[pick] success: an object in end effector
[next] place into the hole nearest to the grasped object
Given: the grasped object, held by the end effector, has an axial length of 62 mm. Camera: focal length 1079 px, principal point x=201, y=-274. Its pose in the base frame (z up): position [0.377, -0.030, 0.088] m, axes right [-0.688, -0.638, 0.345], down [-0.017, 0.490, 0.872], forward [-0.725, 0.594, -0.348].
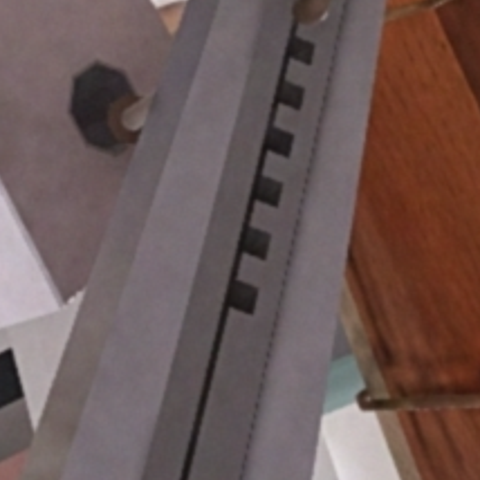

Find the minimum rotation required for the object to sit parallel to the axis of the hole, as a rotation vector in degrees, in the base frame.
[-1, 0, -22]
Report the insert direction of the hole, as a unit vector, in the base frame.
[0.00, 1.00, 0.00]
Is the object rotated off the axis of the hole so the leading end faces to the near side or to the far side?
far side
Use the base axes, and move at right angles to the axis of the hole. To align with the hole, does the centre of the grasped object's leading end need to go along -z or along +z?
-z
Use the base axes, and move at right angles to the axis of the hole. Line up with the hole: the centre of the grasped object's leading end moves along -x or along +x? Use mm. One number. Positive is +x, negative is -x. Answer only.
0.3
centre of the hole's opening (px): x=106, y=107
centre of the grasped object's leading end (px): x=129, y=120
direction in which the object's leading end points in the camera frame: [-0.33, 0.47, 0.82]
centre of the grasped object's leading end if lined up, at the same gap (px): x=120, y=100
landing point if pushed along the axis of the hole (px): x=114, y=127
